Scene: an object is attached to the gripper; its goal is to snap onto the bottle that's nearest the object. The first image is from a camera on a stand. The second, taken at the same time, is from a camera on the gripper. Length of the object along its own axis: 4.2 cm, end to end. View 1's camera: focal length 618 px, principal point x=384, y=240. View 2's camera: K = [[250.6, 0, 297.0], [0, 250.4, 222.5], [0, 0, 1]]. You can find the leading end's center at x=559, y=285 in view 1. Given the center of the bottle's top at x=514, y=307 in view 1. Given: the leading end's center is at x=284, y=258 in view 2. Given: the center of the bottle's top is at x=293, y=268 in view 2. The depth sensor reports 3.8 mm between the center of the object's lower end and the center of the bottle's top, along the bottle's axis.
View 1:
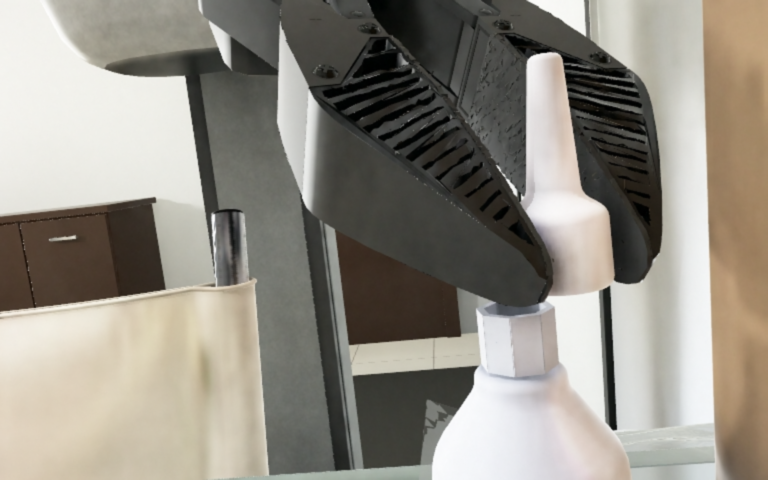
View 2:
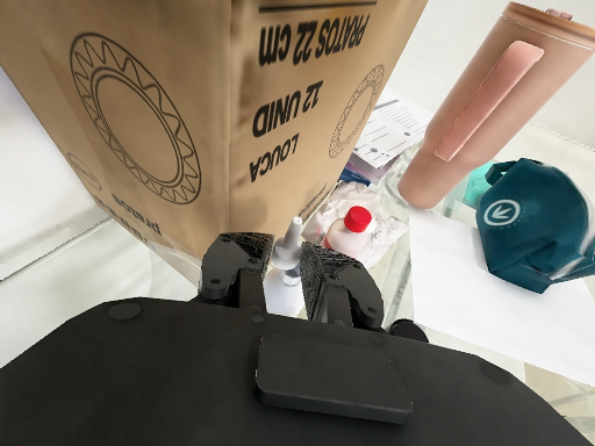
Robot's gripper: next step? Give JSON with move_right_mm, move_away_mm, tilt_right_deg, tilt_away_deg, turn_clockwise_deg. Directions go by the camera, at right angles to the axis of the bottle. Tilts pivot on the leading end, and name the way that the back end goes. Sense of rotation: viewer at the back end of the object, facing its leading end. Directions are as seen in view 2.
{"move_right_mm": 8.1, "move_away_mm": -3.2, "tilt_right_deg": 0, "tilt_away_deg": -1, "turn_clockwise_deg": 0}
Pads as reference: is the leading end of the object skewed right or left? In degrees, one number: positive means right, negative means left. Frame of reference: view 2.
0
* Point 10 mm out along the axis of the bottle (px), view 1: x=510, y=256
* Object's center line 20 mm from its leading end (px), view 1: x=552, y=179
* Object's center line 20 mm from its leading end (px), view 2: x=290, y=242
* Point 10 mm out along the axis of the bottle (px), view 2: x=296, y=261
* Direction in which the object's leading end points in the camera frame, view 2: [-0.21, 0.62, 0.75]
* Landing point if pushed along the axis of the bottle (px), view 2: x=283, y=261
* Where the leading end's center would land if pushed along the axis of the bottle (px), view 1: x=561, y=304
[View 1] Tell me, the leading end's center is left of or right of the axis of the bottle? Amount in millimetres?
9 mm right
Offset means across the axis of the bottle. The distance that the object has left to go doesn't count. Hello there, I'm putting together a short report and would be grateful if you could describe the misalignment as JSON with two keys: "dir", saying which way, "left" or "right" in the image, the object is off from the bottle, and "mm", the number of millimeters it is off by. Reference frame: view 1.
{"dir": "right", "mm": 9}
